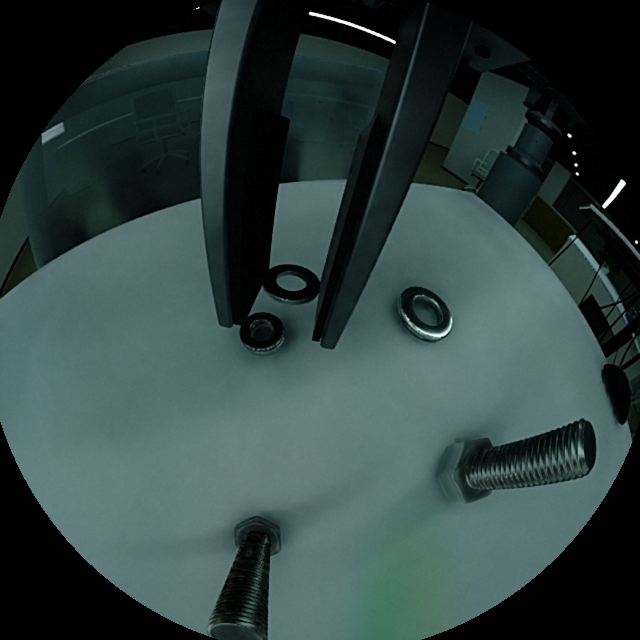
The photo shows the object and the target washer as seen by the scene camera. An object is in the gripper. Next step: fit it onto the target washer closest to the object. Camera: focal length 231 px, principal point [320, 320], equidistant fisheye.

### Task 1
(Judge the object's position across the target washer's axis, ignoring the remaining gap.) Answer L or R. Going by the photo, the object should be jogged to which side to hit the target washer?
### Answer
L

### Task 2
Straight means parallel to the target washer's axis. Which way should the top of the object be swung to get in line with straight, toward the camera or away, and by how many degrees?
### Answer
Toward the camera, 9°

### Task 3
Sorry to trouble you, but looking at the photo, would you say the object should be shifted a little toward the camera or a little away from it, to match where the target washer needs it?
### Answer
toward

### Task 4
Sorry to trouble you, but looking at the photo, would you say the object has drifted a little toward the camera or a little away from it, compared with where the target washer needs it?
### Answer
away
